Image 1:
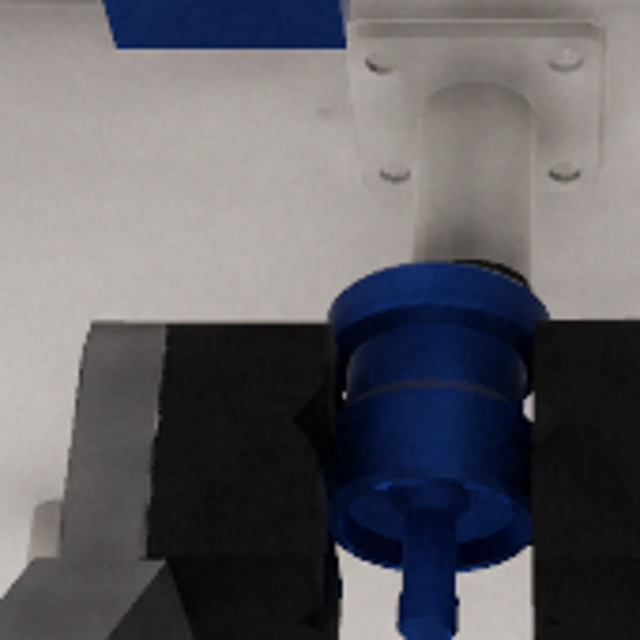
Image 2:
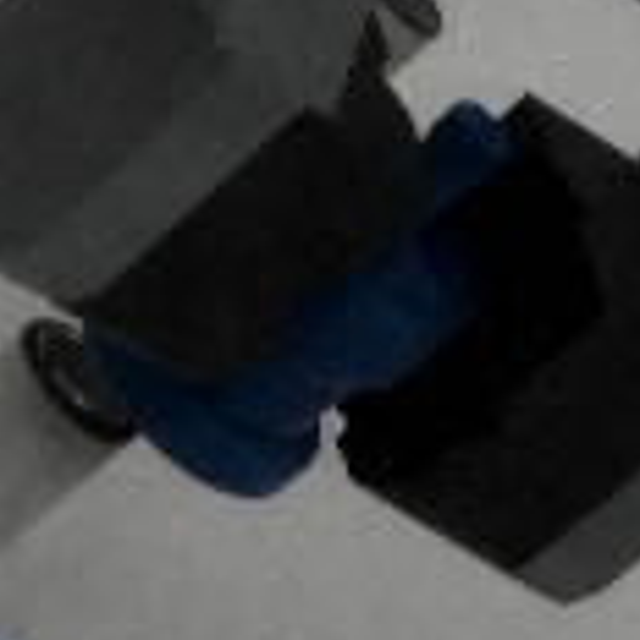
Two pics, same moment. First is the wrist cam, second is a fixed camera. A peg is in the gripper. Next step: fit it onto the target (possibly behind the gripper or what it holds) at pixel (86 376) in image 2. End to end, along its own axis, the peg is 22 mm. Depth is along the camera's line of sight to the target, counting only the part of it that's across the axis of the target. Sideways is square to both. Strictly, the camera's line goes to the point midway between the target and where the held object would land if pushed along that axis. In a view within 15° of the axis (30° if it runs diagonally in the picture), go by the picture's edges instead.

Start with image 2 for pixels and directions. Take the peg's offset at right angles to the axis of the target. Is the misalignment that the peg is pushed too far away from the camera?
No

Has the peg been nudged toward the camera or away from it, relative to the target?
Toward it

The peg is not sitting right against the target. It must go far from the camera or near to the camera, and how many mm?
Far from the camera, by 2 mm.

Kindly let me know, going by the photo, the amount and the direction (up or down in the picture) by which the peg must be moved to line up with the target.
Up, 4 mm

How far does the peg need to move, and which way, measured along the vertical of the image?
4 mm toward the top
